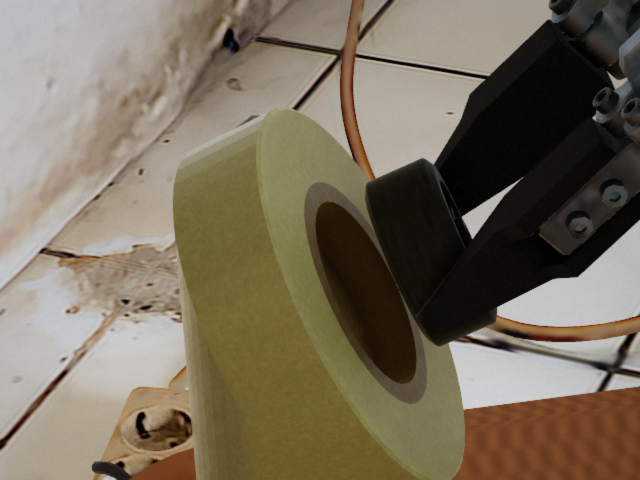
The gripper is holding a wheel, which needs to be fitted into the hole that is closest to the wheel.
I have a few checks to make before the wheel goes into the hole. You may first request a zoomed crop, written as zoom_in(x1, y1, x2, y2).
zoom_in(210, 110, 570, 470)
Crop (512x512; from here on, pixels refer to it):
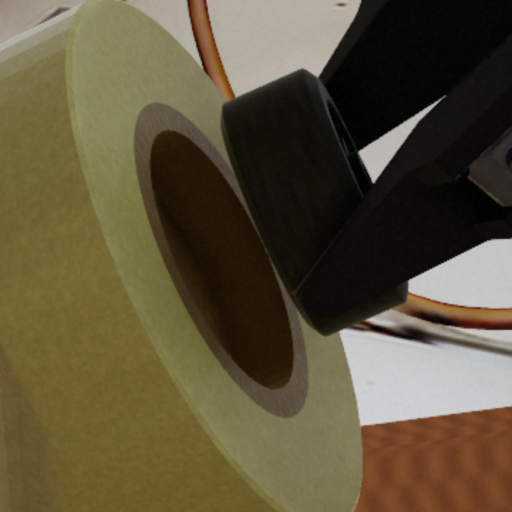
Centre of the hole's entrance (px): (223, 259)
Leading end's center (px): (260, 226)
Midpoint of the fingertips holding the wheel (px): (288, 243)
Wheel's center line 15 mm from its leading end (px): (346, 188)
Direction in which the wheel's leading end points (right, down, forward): [-0.91, 0.40, 0.12]
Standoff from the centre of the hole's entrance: 7 mm
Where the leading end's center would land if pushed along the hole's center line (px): (222, 243)
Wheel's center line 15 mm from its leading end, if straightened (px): (342, 187)
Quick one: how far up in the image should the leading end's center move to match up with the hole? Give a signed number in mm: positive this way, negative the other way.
-2
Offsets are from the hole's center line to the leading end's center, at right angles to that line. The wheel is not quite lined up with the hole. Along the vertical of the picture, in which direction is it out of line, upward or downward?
Upward
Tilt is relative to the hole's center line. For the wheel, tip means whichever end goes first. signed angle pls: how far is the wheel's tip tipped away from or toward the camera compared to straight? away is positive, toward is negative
-12°
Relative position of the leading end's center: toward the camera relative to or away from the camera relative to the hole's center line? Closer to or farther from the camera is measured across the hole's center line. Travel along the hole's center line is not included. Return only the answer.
Away
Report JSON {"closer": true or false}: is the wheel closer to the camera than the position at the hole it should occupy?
{"closer": false}
